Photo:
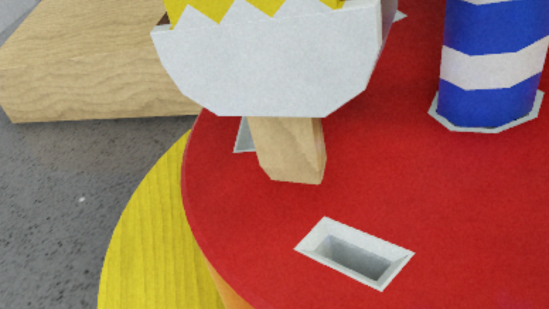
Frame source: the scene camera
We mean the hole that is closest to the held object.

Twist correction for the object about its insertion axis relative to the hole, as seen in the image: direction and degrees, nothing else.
clockwise 17°

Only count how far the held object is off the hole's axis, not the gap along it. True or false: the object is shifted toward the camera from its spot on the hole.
False

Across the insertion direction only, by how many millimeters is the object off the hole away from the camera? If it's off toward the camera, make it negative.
+7.8 mm

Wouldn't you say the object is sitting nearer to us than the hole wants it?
No

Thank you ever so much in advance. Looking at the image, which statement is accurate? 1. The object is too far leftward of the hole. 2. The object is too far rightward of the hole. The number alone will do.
1

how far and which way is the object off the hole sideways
6.0 mm left

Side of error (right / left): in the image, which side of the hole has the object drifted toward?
Left
